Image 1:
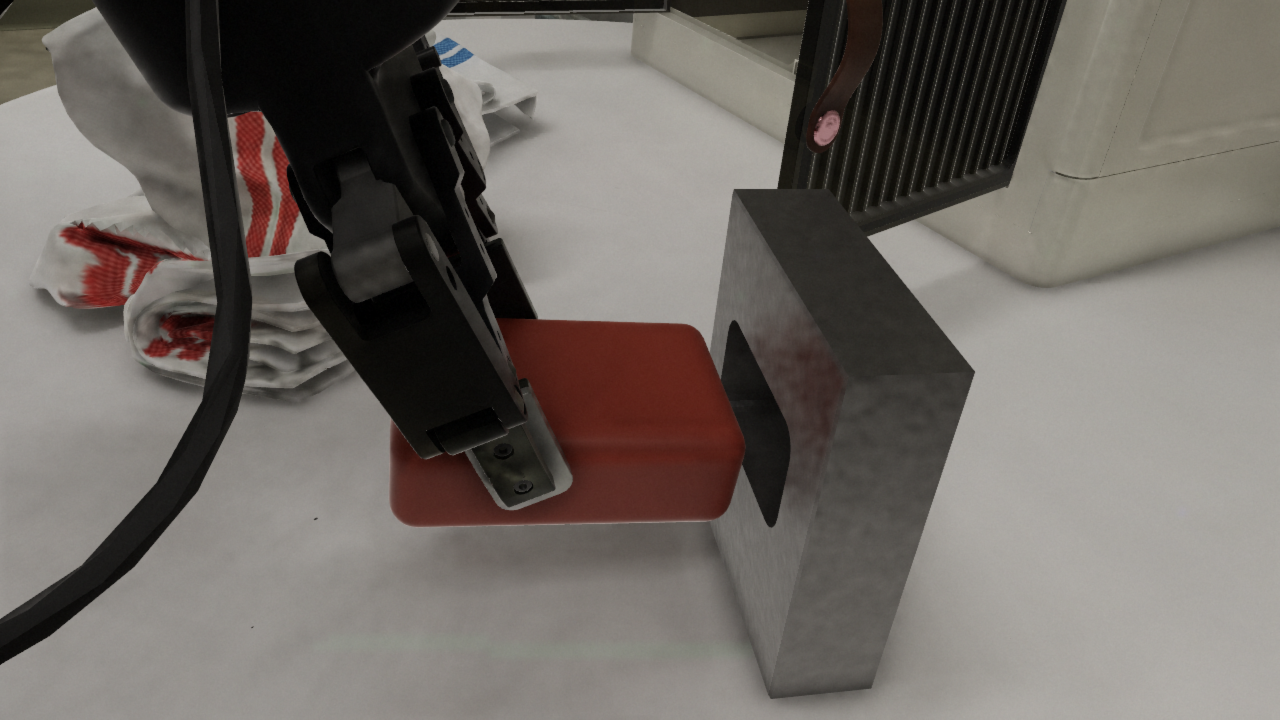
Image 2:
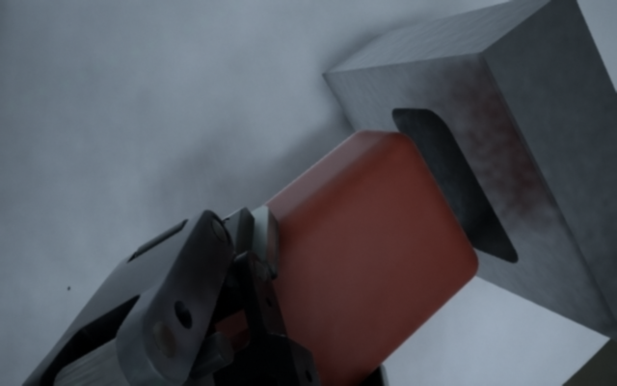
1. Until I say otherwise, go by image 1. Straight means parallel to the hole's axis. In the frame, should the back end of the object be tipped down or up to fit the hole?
down
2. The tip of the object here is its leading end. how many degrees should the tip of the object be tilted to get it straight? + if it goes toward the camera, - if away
+3°
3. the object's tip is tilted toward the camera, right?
no
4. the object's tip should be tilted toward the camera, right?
yes
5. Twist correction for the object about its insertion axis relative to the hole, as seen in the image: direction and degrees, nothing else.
counterclockwise 3°
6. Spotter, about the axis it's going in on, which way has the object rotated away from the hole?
Clockwise
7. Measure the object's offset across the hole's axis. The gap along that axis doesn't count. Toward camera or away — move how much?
4 mm toward the camera.
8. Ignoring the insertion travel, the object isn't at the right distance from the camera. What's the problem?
It's too far from the camera.
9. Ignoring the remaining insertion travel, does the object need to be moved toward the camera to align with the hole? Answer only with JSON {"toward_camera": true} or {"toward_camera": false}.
{"toward_camera": true}
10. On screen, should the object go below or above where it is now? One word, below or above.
below
